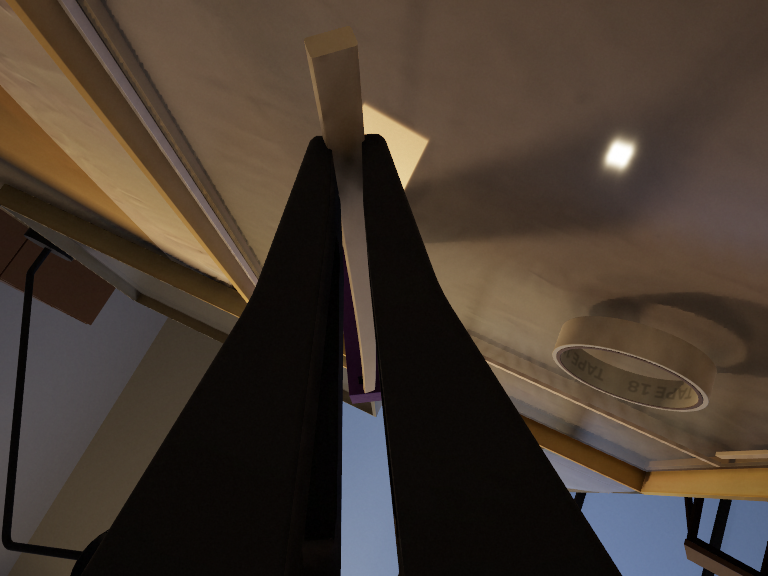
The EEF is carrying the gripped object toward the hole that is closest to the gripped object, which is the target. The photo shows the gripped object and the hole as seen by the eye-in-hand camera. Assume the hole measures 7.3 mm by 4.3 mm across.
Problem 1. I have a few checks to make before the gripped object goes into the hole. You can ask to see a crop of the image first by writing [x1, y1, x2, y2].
[330, 340, 430, 440]
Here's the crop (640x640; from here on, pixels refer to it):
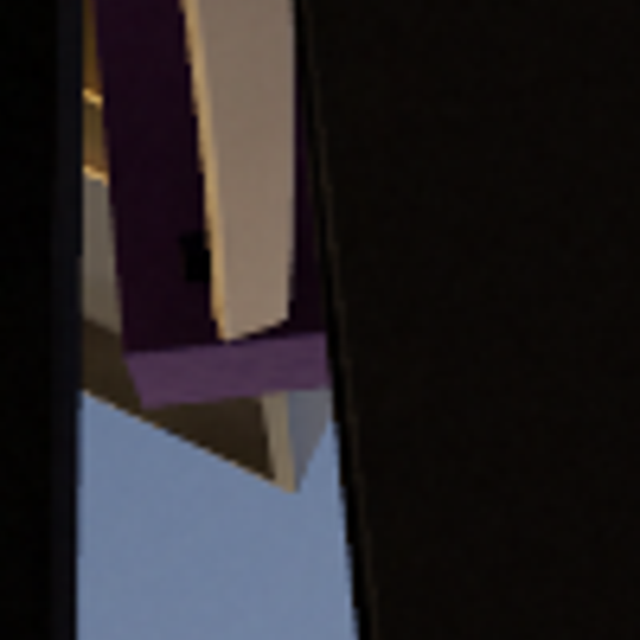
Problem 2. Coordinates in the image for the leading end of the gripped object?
(250, 312)
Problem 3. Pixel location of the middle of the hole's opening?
(220, 254)
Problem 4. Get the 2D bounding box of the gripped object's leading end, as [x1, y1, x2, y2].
[212, 283, 289, 342]
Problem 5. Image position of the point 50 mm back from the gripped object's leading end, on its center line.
(238, 197)
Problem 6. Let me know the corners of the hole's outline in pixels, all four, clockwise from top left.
(176, 234), (259, 225), (264, 274), (181, 283)
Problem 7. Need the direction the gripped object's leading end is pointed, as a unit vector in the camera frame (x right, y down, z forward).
[-0.01, 0.34, 0.94]
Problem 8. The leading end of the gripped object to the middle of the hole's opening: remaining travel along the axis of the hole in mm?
Hard to tell when looking along the axis: roughly 0 to 26 mm. A side view would help.
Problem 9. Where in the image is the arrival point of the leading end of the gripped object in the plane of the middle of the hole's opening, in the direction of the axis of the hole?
(251, 317)
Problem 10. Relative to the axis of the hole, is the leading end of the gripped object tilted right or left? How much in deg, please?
0°
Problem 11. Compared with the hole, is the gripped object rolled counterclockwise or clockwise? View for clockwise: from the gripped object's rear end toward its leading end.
Counterclockwise
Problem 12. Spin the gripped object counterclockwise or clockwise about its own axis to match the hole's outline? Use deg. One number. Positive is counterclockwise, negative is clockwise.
-13
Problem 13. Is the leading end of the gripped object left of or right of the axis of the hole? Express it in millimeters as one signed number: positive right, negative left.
3
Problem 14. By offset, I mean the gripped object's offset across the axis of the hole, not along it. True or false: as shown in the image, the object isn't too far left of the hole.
True
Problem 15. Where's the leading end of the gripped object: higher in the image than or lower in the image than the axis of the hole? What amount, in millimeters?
Lower, 5 mm
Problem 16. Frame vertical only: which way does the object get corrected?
Toward the top
